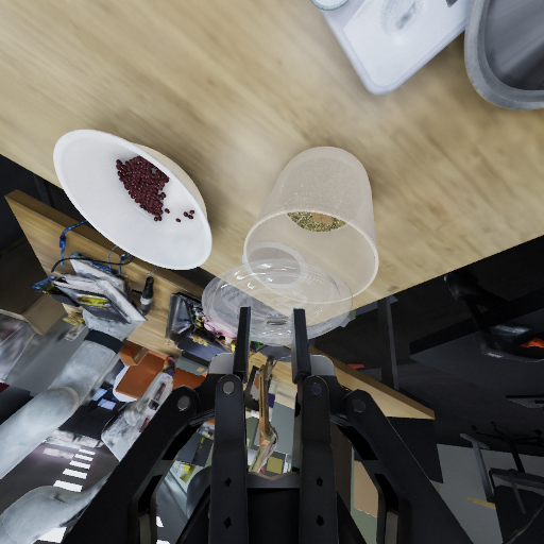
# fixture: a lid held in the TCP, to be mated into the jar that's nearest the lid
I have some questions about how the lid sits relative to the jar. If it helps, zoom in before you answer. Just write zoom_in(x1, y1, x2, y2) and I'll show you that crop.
zoom_in(140, 110, 440, 410)
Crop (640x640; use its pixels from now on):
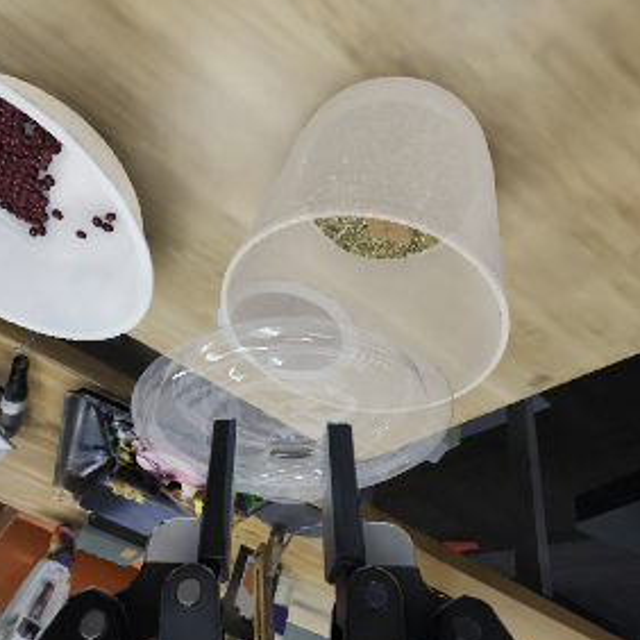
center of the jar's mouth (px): (354,332)
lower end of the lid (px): (291,396)
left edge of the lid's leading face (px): (166,389)
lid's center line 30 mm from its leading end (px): (292,489)
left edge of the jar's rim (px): (225,301)
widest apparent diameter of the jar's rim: 278 px
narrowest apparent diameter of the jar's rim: 189 px
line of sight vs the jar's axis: 48 degrees
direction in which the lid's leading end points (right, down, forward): [0.00, -0.77, 0.64]

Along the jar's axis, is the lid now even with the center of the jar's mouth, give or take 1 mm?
no
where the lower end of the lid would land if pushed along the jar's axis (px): (306,345)

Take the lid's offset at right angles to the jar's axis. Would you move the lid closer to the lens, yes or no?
Yes

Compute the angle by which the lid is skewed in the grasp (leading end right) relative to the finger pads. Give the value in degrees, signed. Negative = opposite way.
0

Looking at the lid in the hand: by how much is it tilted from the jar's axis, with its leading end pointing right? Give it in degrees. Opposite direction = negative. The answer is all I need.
-14

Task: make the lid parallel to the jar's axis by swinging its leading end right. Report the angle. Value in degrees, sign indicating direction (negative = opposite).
+14
